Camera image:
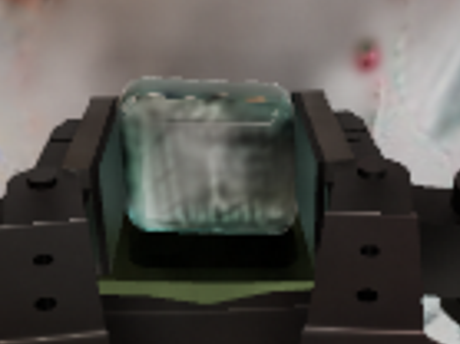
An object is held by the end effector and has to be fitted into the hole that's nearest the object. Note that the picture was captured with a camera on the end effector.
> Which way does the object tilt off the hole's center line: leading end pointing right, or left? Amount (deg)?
0 degrees
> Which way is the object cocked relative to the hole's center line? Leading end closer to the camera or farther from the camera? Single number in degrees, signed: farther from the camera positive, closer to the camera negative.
-5
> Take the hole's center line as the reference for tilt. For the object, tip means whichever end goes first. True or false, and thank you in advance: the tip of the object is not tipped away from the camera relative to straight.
True
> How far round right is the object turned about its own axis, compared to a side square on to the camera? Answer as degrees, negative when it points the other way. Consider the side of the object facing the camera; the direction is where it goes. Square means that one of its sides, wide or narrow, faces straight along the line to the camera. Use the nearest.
0
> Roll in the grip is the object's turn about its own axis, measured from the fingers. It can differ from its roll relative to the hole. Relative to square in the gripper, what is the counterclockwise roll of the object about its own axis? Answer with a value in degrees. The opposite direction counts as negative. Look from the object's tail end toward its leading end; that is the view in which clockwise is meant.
-1
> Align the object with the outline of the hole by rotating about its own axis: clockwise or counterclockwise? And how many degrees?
Counterclockwise, 2 degrees
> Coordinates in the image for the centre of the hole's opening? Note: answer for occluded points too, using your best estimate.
(212, 244)
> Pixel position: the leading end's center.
(211, 222)
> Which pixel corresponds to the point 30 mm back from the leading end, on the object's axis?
(215, 94)
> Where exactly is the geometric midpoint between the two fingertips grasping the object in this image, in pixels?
(208, 147)
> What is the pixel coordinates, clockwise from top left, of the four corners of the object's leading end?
(139, 204), (284, 208), (289, 239), (132, 234)
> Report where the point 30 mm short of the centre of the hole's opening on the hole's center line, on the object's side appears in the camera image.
(215, 126)
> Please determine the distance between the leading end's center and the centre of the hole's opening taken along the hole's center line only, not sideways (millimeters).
6.1 mm
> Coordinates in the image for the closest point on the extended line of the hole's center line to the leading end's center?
(213, 222)
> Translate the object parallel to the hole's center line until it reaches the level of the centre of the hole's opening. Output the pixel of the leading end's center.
(210, 243)
